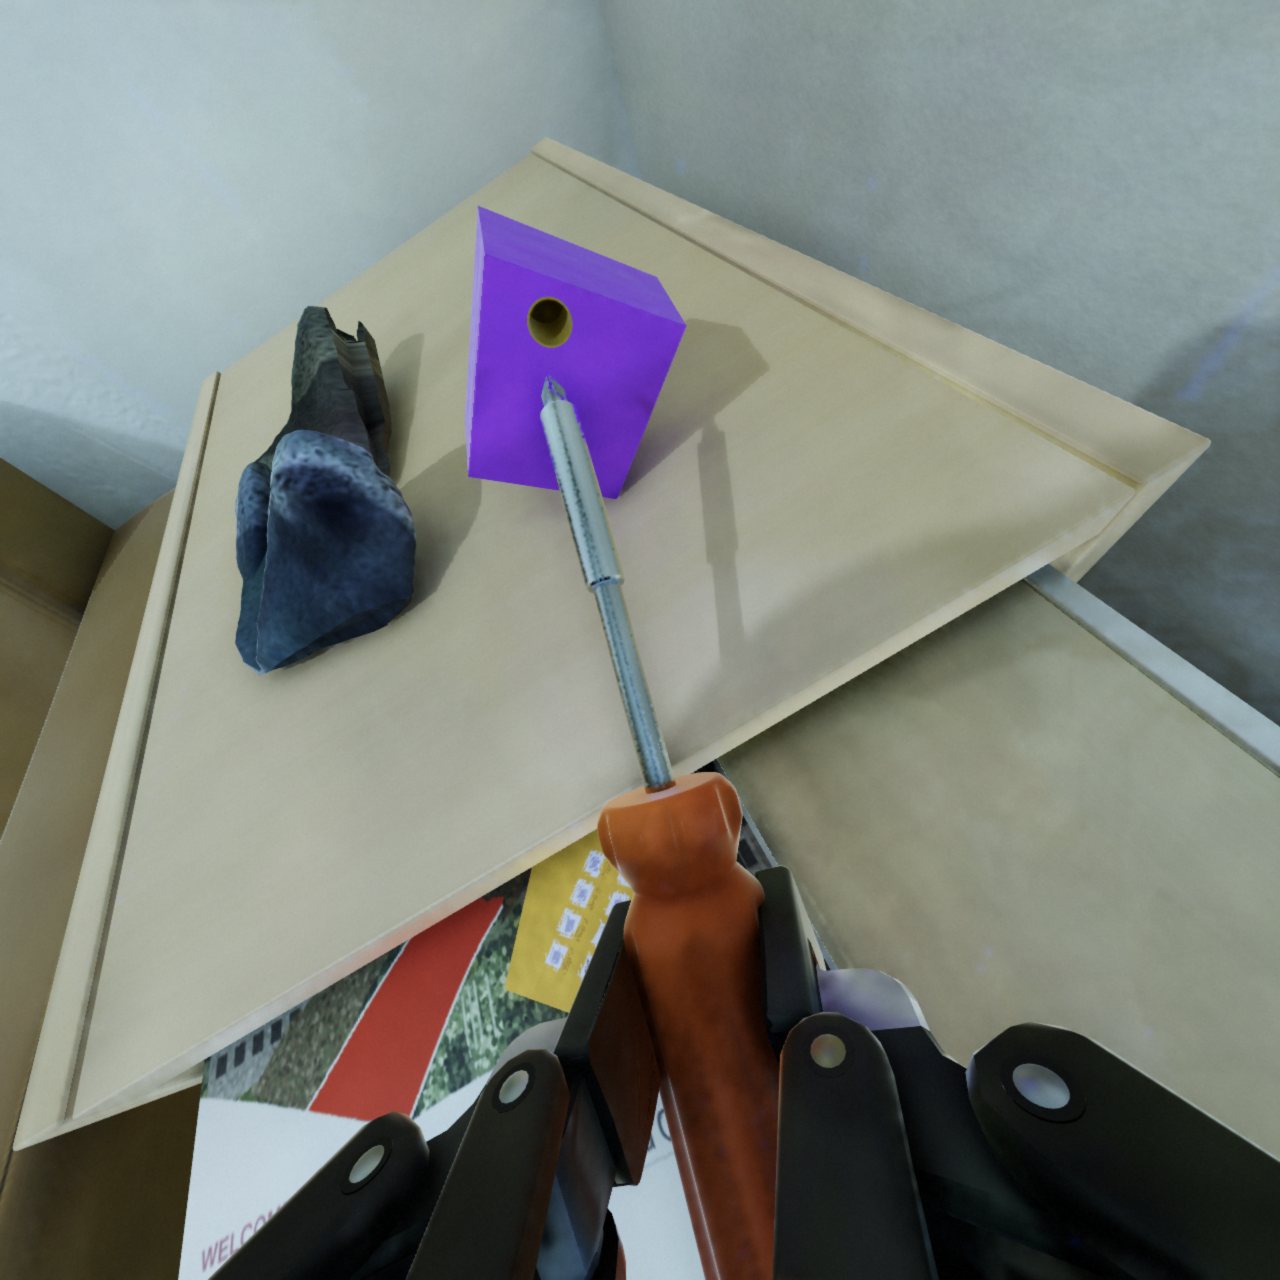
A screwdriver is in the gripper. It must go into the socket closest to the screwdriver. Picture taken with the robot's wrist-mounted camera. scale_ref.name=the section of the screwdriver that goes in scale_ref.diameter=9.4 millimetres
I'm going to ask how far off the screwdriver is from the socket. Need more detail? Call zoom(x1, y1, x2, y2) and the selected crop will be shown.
zoom(440, 270, 670, 500)
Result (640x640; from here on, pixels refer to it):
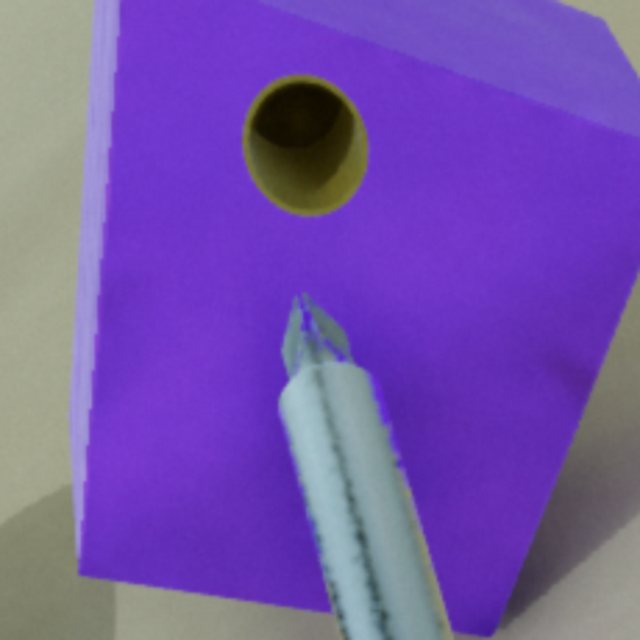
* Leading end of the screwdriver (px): [300, 295]
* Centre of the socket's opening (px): [306, 148]
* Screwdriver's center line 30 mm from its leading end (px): [380, 583]
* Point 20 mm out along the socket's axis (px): [335, 254]
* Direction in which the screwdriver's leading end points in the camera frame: [-0.27, -0.94, 0.19]
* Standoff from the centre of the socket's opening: 18 mm
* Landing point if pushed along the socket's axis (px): [276, 196]

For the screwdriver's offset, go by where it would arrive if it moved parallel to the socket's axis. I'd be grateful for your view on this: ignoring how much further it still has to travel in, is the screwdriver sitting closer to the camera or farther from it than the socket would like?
farther

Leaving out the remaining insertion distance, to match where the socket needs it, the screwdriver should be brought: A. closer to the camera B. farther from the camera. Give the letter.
A

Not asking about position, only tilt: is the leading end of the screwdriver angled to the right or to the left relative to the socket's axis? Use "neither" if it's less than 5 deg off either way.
neither

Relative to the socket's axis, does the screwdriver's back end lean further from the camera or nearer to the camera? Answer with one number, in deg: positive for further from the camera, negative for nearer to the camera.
19.1

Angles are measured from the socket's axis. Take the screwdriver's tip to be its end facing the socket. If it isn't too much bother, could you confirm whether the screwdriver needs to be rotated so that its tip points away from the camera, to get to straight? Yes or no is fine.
Yes
